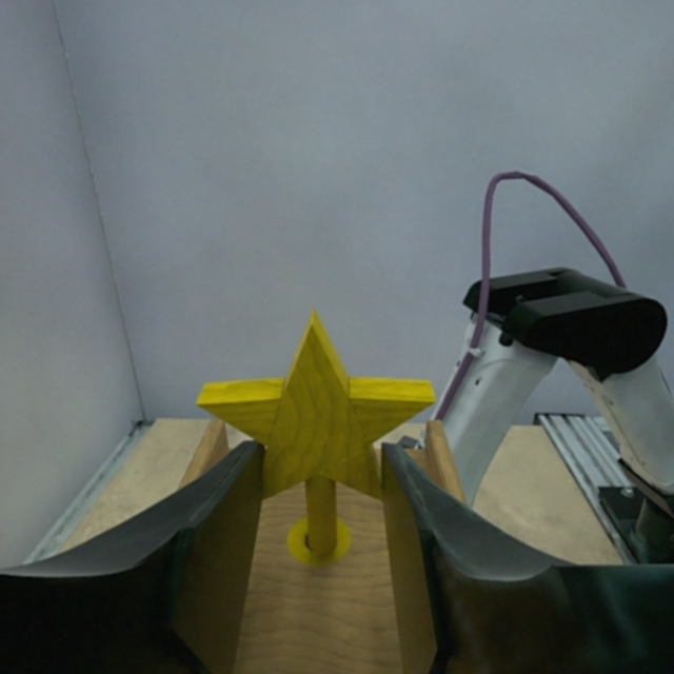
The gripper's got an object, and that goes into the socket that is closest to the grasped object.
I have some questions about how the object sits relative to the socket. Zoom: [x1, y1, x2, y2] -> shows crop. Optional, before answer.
[250, 470, 420, 640]
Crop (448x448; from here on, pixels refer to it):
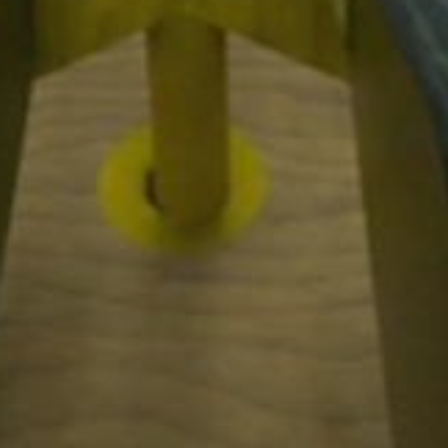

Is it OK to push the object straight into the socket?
No. Tilt the object's back end 4 degrees farther from the camera, pivoting on its lower end. Move the object 1.6 mm left and 6.1 mm farther from the camera. Then slide it straight in.
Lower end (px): (194, 203)
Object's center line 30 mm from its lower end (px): (187, 44)
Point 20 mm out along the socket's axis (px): (177, 71)
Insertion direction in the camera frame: [0.02, 0.91, 0.40]
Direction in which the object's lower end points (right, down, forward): [0.02, 0.88, 0.47]
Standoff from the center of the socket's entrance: 2.2 mm
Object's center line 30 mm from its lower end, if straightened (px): (187, 31)
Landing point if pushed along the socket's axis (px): (195, 214)
